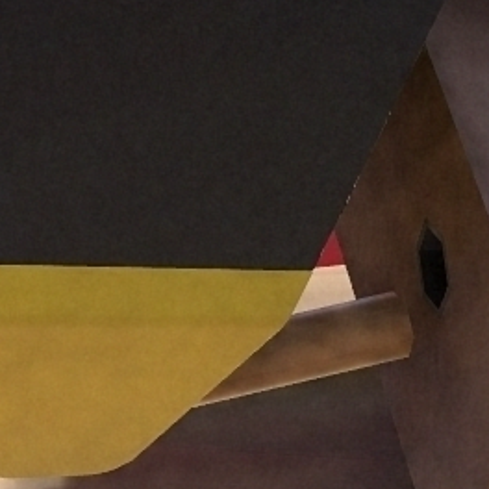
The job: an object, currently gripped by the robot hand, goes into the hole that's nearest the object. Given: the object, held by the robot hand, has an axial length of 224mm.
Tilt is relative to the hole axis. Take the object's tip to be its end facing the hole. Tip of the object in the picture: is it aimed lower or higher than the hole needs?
higher

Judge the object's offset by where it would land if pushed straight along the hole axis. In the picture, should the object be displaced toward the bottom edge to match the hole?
No

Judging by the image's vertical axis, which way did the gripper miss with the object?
Down
